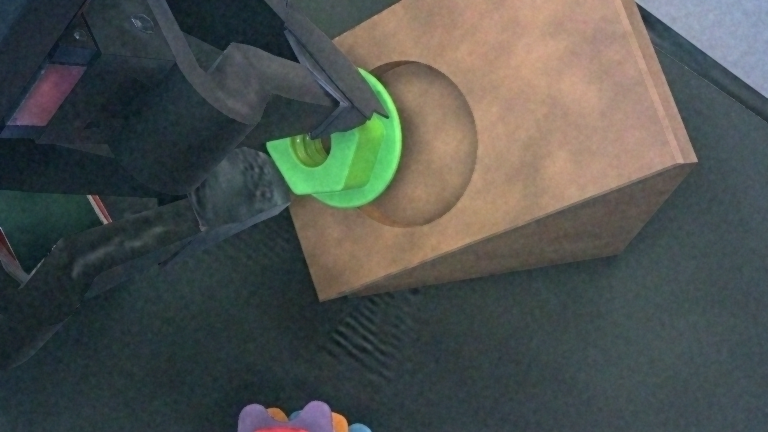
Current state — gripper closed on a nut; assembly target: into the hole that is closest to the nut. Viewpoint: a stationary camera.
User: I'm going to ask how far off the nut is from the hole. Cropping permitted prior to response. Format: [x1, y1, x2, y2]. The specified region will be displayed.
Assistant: [200, 0, 590, 390]
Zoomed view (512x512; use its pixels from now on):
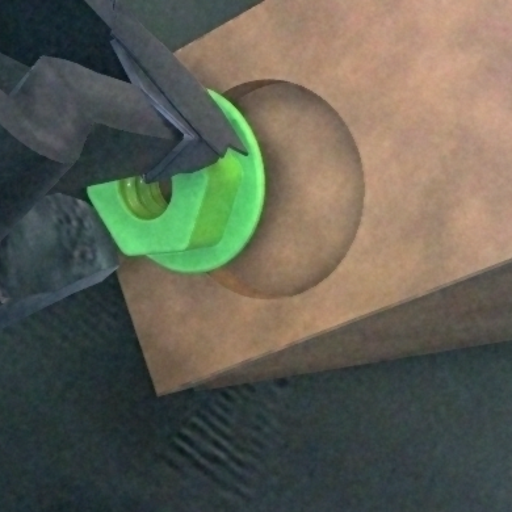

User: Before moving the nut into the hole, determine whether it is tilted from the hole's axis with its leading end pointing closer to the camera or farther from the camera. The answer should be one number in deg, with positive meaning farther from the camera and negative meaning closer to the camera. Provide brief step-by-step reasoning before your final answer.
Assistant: If it were straight, the nut would be seen about 33° from end-on
It's seen about 37° from end-on
Its rear end leans 37 - 33 = 4° farther from the camera, so its leading end points closer to the camera
Answer: -4

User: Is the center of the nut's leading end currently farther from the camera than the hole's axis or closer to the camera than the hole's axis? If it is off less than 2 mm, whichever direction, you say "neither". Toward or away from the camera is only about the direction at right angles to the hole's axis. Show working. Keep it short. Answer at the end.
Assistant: Leading end at (188, 178), hole at (264, 190)
Gap along the axis ≈ 5.2 mm
Pushed straight in, it lands at (203, 179)
Its miss has a component of 60.4 px farther from the camera
Scale that way ≈ 4.64 px/mm
Offset = 60.4 / 4.64 = 13.0 mm
Answer: farther

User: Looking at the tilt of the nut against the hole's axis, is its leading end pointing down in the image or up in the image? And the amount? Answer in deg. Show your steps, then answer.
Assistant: Leading end at (188, 178)
10 mm back along its center line: (154, 183)
If it were straight, that would be at (157, 178)
The difference has a component of 5.0 px down in the image
At about 5.69 px/mm, that's 5.0 / 5.69 = 0.9 mm
Its rear end leans asin(0.9 / 10) = 5° that way, so its leading end points up in the image
Answer: up, 5°

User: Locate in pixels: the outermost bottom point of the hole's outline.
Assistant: (264, 299)

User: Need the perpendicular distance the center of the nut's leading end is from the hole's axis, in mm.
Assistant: 13.2 mm
